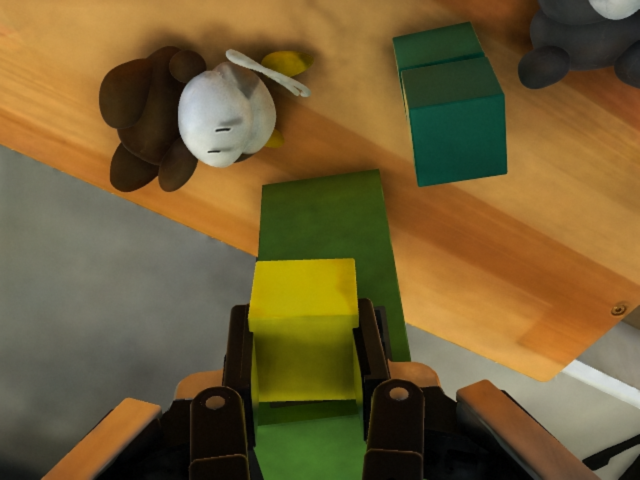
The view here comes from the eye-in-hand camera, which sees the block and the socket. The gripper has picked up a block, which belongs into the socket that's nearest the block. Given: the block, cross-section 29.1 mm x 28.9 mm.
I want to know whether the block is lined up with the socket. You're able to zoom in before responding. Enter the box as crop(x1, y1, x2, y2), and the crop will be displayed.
crop(130, 150, 460, 480)
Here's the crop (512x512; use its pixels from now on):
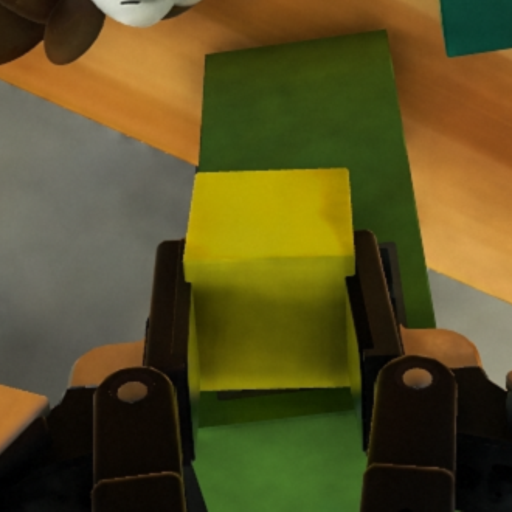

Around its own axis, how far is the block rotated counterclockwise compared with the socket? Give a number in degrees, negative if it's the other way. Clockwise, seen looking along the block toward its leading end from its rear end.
-1

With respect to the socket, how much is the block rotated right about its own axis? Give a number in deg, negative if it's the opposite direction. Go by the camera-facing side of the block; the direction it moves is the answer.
-1

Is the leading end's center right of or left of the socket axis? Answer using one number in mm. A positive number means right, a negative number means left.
-7.4

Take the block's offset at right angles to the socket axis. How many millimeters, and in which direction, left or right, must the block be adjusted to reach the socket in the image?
7.4 mm, right

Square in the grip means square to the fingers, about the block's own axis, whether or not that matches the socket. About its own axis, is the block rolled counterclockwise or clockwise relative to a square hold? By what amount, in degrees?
clockwise, 1°

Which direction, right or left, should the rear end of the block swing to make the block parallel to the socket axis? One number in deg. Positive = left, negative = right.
7

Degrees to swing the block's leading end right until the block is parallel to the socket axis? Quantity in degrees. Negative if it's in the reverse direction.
7

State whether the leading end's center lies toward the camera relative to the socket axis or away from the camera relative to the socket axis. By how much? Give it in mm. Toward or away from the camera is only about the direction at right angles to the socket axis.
toward, 8.5 mm

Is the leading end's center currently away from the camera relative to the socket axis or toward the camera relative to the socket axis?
toward

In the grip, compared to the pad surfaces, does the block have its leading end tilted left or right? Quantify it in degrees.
0°

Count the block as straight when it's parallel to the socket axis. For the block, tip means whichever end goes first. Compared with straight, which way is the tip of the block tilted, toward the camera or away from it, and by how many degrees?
Toward the camera, 7°

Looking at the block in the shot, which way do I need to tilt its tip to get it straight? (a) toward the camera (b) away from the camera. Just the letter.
b

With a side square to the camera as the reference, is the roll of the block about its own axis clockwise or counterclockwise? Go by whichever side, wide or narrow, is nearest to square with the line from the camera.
clockwise
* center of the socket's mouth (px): [311, 316]
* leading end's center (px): [277, 338]
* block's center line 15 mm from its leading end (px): [273, 275]
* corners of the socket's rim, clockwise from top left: [228, 267], [388, 247], [404, 371], [225, 393]
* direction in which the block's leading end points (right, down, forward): [0.04, 0.87, 0.50]
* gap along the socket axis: 5.0 mm
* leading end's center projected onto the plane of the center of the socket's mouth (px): [281, 356]
